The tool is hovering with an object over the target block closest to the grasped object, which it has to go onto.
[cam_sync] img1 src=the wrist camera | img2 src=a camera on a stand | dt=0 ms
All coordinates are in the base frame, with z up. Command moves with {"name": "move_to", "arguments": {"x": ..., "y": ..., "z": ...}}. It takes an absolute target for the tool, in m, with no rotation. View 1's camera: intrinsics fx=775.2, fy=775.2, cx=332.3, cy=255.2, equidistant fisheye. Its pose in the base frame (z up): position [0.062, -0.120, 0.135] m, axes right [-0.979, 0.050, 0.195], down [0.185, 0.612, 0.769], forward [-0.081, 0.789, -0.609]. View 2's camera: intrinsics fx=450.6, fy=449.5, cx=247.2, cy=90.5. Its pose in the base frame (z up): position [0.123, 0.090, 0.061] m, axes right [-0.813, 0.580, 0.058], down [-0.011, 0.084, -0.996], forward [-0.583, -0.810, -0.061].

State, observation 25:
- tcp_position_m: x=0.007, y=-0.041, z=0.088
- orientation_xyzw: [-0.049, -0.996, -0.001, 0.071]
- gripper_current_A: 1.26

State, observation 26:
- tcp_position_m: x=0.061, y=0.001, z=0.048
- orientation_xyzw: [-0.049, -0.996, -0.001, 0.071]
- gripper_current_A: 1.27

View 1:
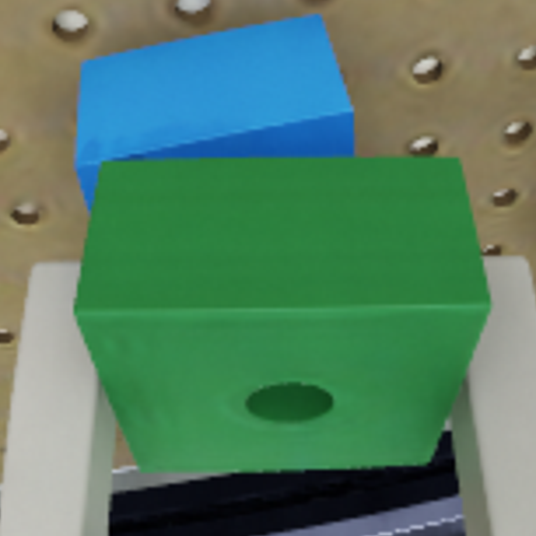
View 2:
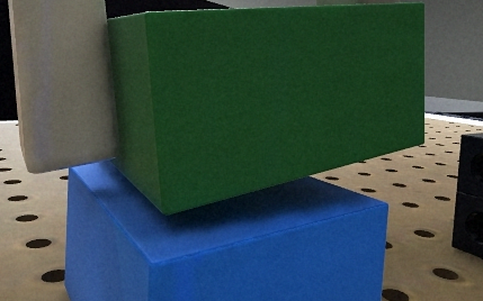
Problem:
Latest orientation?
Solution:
[-0.049, -0.996, -0.001, 0.071]
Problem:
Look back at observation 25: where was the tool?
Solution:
x=0.007, y=-0.041, z=0.088
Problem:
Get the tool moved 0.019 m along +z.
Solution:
{"name": "move_to", "arguments": {"x": 0.061, "y": 0.001, "z": 0.067}}
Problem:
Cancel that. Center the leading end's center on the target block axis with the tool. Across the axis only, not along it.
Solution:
{"name": "move_to", "arguments": {"x": 0.071, "y": 0.003, "z": 0.048}}
